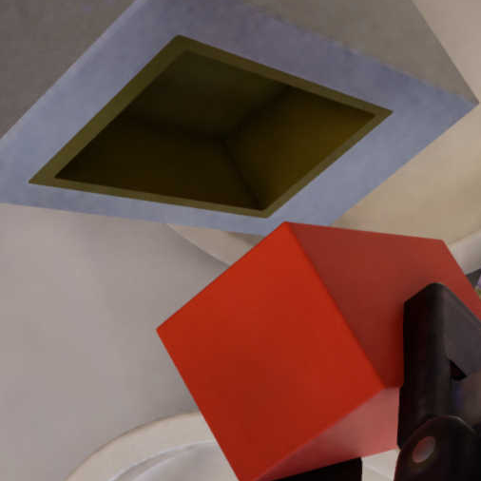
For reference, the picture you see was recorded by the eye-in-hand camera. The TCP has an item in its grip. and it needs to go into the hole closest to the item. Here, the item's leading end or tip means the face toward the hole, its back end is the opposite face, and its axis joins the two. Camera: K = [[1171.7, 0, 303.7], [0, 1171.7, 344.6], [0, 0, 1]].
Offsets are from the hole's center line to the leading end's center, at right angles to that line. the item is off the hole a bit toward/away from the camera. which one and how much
away, 7 mm
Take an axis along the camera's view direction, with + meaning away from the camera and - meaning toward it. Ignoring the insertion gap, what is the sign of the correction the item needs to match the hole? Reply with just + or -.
-
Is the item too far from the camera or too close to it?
Too far from the camera, by 7 mm.
